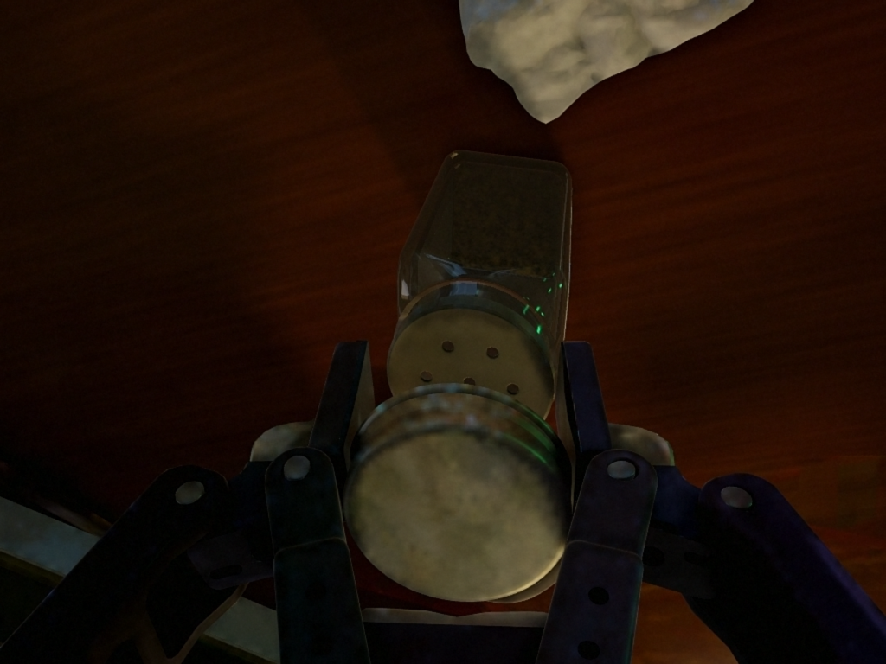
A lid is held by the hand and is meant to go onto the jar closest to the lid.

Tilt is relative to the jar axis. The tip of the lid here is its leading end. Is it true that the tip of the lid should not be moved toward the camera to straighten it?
No
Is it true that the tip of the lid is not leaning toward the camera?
Yes
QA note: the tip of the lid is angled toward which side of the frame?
Left
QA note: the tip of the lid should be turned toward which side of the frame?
Right
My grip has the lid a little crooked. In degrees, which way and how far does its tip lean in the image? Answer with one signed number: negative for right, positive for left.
5°
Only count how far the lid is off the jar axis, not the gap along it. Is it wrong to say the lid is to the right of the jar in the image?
No
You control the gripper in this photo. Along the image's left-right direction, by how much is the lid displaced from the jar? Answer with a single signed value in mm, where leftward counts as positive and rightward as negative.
-2 mm
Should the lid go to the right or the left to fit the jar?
It should go to the left.
